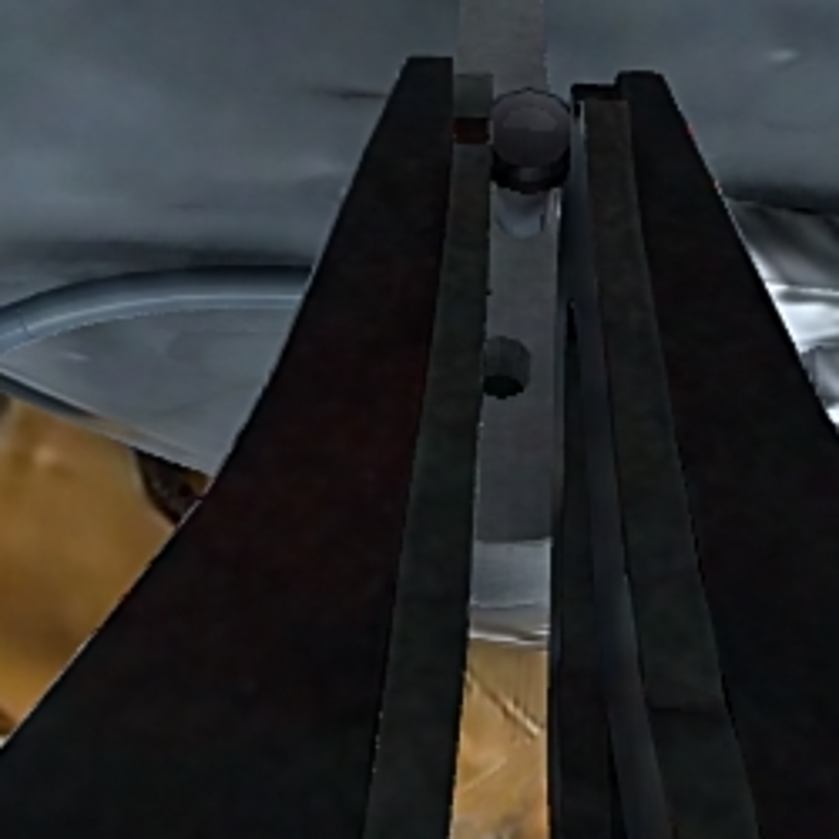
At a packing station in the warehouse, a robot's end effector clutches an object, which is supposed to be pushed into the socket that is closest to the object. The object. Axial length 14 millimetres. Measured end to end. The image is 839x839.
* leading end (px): (522, 215)
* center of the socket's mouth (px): (500, 366)
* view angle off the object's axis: 26°
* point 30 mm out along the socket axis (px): (513, 187)

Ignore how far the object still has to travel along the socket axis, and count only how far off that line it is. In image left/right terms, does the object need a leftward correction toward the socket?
Yes

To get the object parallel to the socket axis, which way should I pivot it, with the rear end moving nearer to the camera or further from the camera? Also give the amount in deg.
5° further
